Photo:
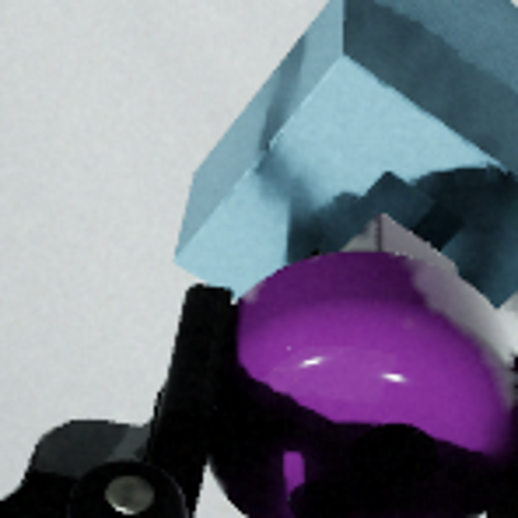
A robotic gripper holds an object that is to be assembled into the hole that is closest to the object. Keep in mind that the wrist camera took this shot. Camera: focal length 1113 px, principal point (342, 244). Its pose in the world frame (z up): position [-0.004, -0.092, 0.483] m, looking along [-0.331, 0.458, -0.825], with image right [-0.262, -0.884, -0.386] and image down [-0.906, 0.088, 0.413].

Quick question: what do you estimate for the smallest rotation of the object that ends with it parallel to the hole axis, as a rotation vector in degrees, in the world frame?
[0, 0, 0]
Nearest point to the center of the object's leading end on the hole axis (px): (377, 341)
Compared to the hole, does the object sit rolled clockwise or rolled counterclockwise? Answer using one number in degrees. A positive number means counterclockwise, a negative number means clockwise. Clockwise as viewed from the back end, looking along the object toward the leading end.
-1.6
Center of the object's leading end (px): (362, 291)
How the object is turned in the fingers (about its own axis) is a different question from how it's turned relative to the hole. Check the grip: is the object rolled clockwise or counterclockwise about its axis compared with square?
Clockwise
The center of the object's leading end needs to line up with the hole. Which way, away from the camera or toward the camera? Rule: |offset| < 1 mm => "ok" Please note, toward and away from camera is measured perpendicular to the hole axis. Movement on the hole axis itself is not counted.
Away
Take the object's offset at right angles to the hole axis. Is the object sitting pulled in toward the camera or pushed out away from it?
Pulled in toward the camera, 10.2 mm.
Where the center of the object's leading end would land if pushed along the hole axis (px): (361, 205)
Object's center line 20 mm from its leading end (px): (362, 373)
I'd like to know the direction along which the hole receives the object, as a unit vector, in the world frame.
[0.22, 0.32, -0.92]
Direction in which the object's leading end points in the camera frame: [0.02, -0.56, 0.83]
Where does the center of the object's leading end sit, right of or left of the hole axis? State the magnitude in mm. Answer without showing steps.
2.4 mm left
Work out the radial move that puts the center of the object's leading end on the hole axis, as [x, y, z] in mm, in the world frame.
[-10.2, 1.0, -2.1]
